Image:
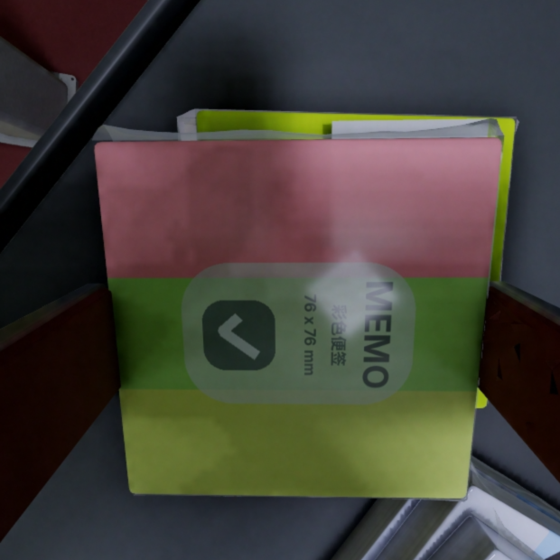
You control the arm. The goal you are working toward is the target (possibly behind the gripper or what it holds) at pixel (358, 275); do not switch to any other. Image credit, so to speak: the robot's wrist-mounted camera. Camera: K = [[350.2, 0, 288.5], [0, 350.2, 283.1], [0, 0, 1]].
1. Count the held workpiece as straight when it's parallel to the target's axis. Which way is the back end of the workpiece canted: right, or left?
It's canted left.
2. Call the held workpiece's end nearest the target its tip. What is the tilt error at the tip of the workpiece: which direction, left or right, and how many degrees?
Right, 7°
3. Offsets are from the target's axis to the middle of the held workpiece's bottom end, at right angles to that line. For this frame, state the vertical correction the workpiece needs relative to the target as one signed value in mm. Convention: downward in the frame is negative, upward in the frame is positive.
+10.5 mm
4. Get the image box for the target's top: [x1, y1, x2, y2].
[190, 106, 521, 425]
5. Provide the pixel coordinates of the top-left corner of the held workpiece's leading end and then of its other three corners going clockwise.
(115, 124), (487, 120), (453, 491), (148, 487)
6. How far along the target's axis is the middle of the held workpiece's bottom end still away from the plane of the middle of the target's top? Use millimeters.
6.5 mm
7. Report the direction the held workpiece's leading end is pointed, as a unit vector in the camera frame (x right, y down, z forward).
[0.03, -0.18, 0.98]
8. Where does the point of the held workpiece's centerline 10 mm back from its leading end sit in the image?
(298, 338)
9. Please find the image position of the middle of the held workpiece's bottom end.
(298, 324)
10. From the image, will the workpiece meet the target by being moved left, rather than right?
No
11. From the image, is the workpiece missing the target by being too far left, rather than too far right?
Yes
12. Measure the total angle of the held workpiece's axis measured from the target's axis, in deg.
7°
